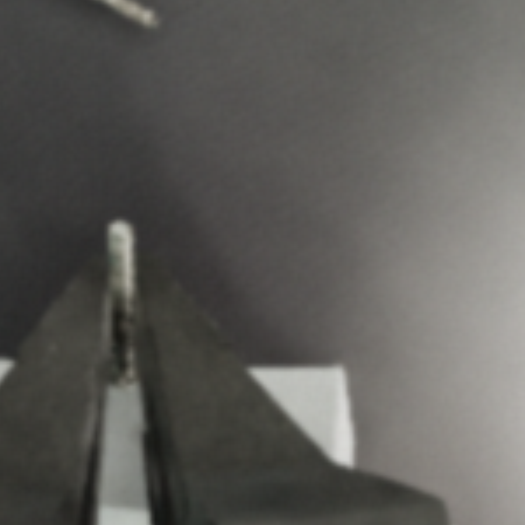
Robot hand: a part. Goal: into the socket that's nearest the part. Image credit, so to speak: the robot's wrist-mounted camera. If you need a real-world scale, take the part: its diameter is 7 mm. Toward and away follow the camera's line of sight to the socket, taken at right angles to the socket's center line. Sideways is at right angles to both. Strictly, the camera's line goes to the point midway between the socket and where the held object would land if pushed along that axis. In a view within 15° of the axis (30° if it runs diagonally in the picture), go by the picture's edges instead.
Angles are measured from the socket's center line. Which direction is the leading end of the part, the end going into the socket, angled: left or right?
left

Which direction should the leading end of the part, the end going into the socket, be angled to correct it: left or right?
right

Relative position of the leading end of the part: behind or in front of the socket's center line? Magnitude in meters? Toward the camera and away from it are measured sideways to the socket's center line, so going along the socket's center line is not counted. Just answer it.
0.0044 m behind

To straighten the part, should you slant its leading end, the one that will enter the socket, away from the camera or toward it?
toward

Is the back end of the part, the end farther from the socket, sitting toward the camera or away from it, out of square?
Toward the camera
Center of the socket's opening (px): [147, 436]
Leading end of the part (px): [123, 379]
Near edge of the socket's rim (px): [155, 451]
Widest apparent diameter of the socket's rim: 41 px
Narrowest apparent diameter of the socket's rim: 33 px
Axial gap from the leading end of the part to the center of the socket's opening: 0.0153 m
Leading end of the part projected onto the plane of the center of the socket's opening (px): [144, 419]
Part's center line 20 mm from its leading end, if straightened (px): [92, 318]
